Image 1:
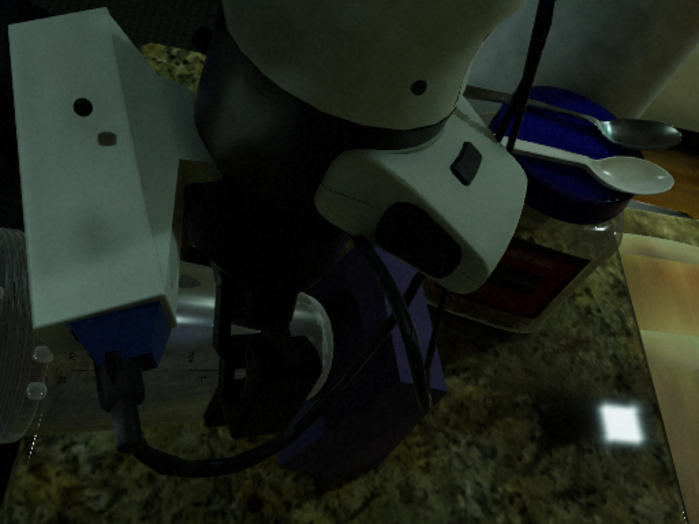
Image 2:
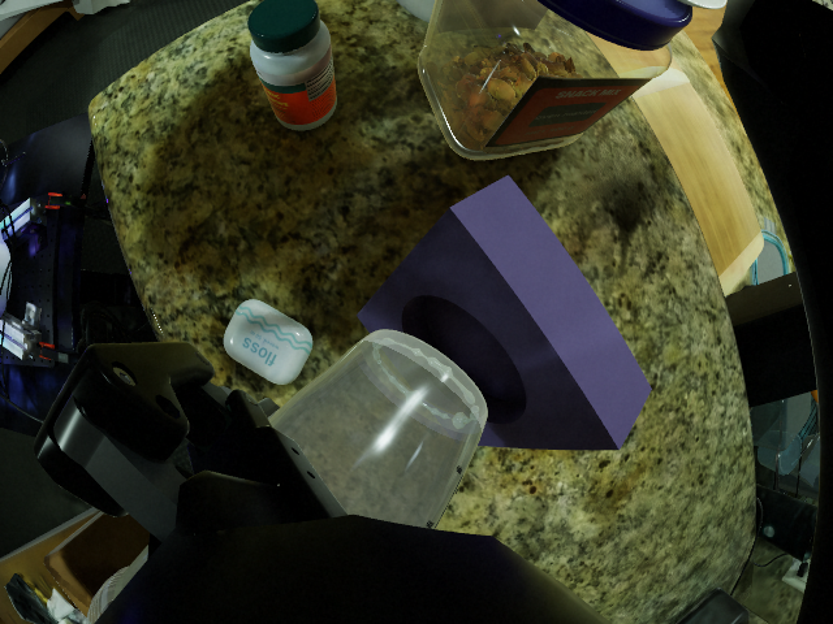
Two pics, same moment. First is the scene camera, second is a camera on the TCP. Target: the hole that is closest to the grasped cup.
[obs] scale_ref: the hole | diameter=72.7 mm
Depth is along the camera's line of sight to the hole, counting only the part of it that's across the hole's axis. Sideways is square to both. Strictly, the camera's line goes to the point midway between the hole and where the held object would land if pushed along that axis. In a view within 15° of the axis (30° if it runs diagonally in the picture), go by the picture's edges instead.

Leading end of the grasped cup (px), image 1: [303, 348]
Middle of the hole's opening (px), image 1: [327, 345]
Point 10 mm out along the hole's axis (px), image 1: [313, 342]
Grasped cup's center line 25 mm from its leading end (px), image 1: [270, 346]
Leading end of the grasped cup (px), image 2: [428, 376]
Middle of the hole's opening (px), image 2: [458, 364]
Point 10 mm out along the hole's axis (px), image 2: [443, 378]
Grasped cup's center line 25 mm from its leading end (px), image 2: [397, 417]
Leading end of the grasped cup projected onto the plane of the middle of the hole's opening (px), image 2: [442, 364]
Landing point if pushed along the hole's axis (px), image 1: [316, 350]
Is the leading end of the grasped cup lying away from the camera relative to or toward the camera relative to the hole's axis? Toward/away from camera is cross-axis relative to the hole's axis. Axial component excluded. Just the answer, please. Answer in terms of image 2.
Away
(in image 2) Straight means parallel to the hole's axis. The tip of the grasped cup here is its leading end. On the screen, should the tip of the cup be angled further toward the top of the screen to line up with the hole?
No
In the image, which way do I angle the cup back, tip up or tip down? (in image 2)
Tip down
